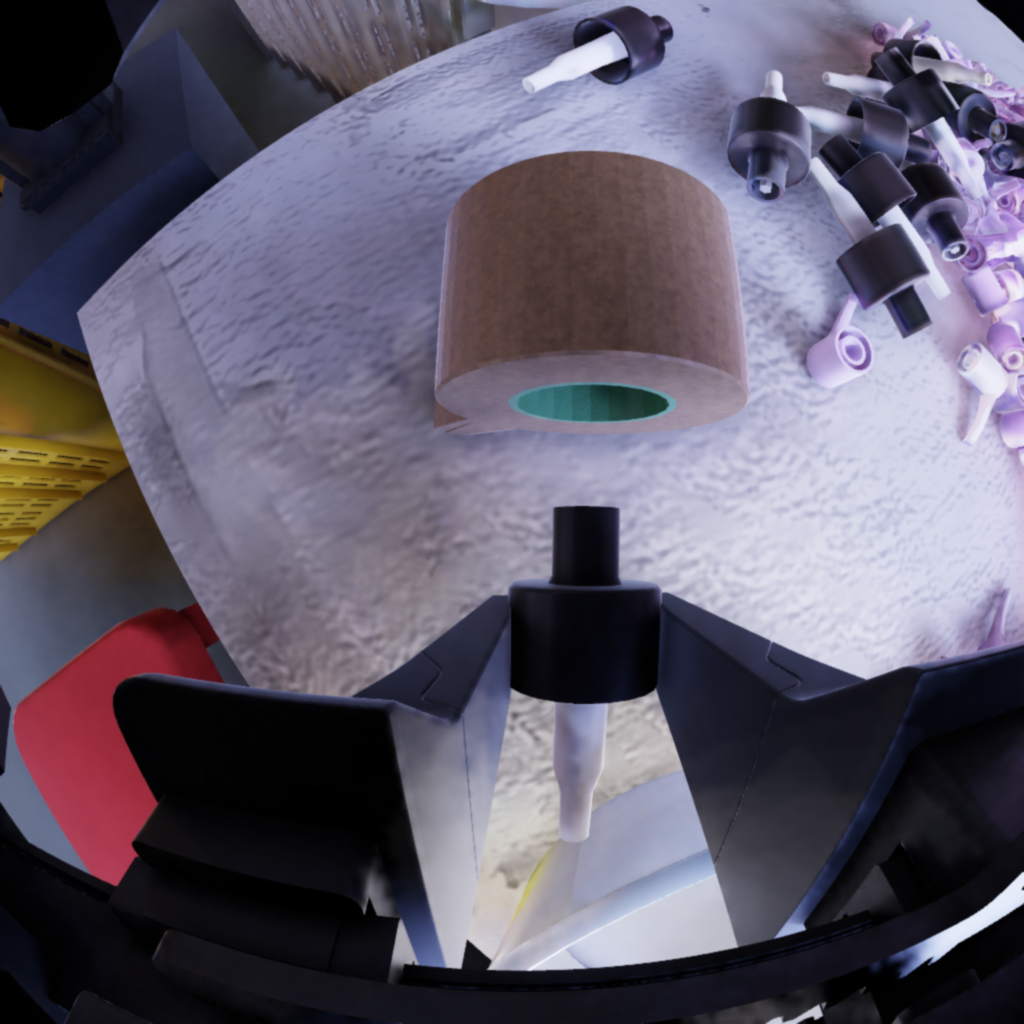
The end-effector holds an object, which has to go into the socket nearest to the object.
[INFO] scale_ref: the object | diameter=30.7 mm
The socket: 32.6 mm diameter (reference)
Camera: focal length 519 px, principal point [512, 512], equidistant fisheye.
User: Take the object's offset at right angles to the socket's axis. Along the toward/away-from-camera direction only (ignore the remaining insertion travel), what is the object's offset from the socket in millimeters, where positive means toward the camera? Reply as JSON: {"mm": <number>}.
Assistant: {"mm": 4}

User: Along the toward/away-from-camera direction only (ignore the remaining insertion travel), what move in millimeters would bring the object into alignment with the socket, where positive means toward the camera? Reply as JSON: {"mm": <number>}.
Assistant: {"mm": -4}

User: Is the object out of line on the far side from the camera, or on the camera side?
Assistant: On the camera side, 4 mm.

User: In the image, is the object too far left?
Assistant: Yes

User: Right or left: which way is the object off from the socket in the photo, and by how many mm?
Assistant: Left, 1 mm

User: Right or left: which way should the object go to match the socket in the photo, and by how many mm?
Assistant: Right, 1 mm
